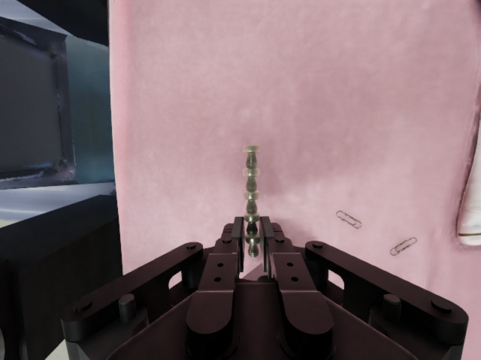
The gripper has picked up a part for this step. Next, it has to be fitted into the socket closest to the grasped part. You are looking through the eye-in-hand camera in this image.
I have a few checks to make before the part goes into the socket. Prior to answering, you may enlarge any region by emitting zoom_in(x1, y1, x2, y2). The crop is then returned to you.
zoom_in(170, 200, 300, 330)
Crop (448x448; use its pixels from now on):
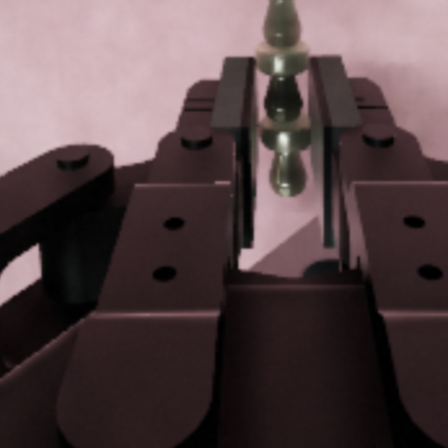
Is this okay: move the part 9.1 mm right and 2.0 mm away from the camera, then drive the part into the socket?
Yes. It's already straight, so go ahead.
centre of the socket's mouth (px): [332, 277]
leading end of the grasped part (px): [288, 190]
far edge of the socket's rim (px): [331, 259]
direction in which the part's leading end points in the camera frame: [0.03, 0.99, 0.16]
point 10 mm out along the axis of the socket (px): [331, 236]
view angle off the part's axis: 61.3°
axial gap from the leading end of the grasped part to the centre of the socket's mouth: 21.7 mm
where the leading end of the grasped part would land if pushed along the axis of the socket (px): [291, 283]
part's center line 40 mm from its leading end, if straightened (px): [281, 10]
